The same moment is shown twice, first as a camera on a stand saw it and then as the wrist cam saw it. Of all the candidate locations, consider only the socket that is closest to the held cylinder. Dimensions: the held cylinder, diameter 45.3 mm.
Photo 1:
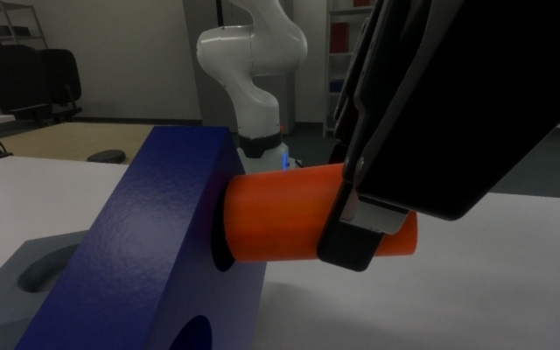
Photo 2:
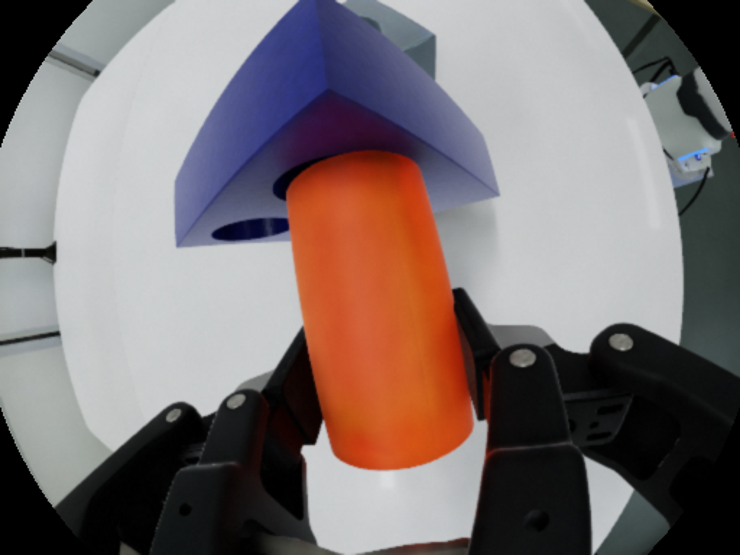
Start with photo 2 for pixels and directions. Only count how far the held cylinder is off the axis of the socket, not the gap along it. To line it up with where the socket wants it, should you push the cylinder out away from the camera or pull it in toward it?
Push out
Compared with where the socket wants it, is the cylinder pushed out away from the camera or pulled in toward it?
Pulled in
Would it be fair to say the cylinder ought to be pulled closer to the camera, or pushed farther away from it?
pushed
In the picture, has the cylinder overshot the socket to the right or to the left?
It has overshot to the right.
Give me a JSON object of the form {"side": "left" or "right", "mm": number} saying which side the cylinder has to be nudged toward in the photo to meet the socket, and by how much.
{"side": "left", "mm": 4.4}
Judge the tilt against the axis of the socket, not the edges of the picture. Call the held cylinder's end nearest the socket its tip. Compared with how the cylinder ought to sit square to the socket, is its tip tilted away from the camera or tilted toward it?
Away from the camera
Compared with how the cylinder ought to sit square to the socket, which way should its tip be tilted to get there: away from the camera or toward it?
Toward it
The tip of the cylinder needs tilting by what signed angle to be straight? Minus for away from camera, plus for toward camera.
+9°
